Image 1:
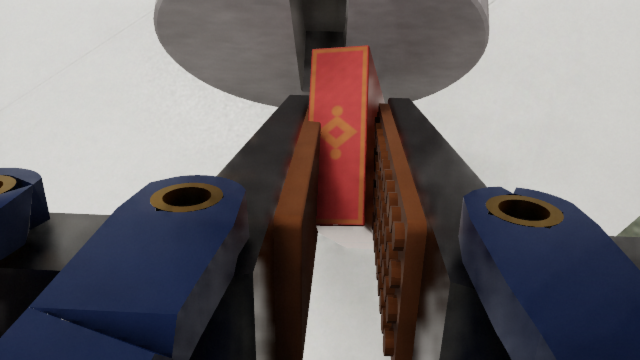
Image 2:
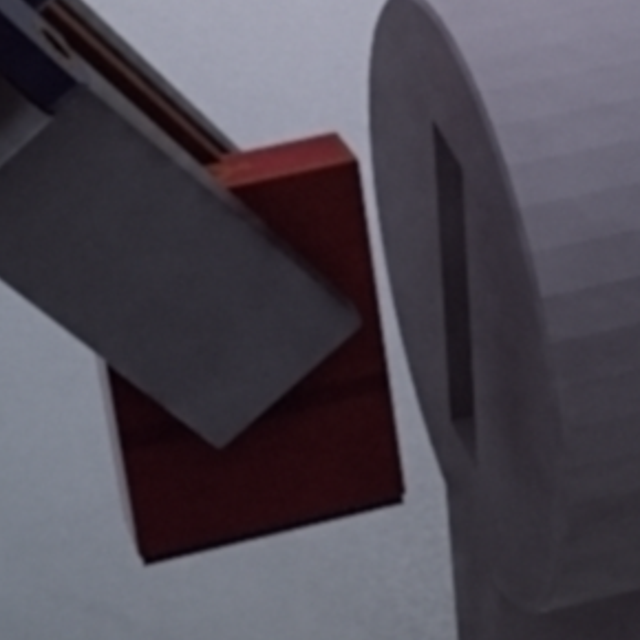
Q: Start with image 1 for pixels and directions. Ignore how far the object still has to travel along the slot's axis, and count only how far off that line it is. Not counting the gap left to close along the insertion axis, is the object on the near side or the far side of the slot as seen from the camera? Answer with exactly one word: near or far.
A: near

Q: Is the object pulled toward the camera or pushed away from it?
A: pulled

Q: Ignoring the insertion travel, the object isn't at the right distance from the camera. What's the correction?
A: Move it farther from the camera.

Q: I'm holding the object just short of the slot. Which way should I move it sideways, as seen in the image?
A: Left.

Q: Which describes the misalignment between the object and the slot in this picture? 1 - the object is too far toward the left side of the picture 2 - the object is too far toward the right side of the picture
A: 2

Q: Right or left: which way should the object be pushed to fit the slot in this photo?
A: It should be pushed to the left.

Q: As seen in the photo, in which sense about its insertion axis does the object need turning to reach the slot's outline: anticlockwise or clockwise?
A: clockwise
